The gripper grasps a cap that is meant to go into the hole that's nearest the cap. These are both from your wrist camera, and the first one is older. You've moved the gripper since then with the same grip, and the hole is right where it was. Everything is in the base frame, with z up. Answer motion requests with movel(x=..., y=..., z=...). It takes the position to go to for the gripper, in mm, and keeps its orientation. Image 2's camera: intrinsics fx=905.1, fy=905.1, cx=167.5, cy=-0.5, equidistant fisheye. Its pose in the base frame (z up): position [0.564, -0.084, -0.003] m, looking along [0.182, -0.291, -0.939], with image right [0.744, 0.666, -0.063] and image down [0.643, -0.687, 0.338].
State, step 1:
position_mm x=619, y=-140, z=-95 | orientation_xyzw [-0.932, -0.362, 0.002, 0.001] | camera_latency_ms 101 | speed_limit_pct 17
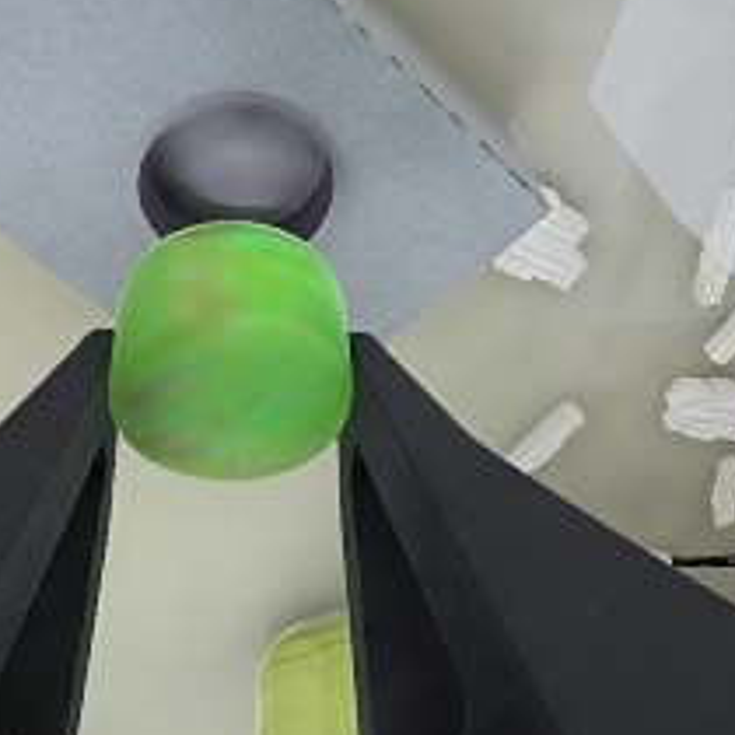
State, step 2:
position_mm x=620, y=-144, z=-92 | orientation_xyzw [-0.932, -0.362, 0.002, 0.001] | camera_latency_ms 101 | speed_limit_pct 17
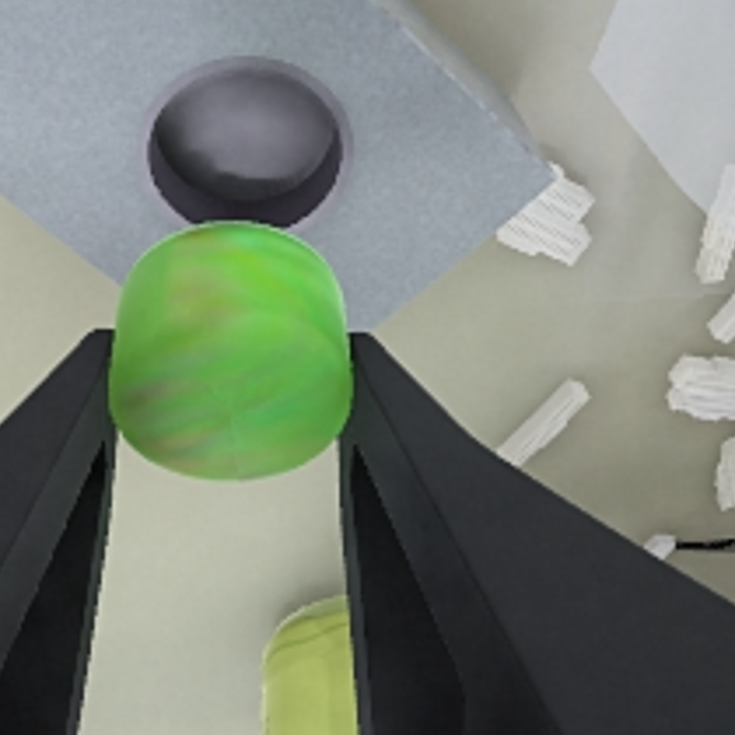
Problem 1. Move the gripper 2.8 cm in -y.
movel(x=620, y=-172, z=-92)
